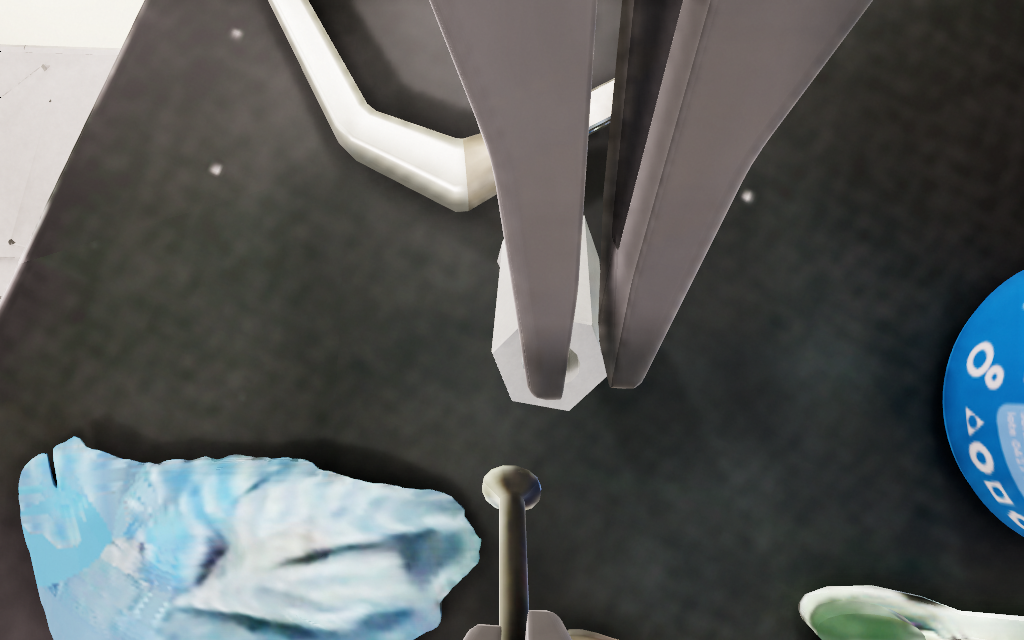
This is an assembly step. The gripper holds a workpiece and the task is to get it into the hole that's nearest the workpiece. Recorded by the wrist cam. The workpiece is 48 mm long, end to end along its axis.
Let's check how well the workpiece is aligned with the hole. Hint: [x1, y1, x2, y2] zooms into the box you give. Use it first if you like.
[230, 160, 710, 640]
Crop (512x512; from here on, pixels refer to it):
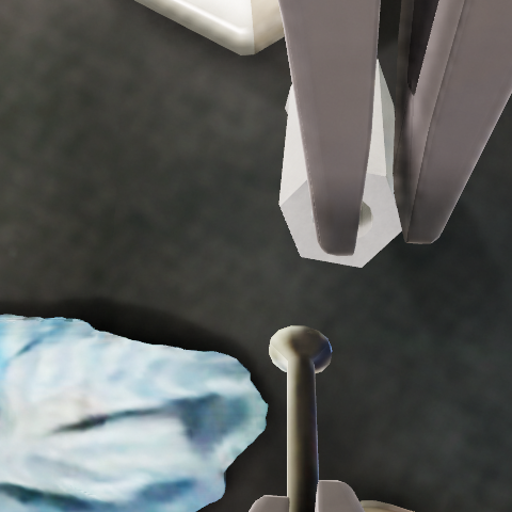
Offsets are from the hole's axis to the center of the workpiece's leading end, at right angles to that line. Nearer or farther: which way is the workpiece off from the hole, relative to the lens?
Farther
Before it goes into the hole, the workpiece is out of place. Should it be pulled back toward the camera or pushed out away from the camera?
Pulled back
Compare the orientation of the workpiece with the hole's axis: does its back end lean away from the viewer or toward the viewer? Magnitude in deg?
toward, 1°
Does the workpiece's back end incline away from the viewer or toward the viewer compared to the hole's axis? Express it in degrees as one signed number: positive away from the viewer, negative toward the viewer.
-1
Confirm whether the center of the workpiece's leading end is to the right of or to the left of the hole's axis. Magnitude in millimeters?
left, 5.2 mm
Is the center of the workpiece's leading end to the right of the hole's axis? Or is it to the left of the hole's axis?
left
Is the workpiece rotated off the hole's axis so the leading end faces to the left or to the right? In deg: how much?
left, 1°
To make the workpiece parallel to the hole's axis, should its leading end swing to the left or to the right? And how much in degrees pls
right, 1°
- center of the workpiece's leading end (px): x=300, y=346
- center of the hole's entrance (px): x=342, y=217
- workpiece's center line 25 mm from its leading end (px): x=295, y=488
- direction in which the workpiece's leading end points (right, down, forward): [0.02, -0.47, 0.88]
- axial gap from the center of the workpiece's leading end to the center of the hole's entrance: 28.2 mm
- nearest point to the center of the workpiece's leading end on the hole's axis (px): x=342, y=333
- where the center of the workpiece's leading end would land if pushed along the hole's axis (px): x=307, y=229
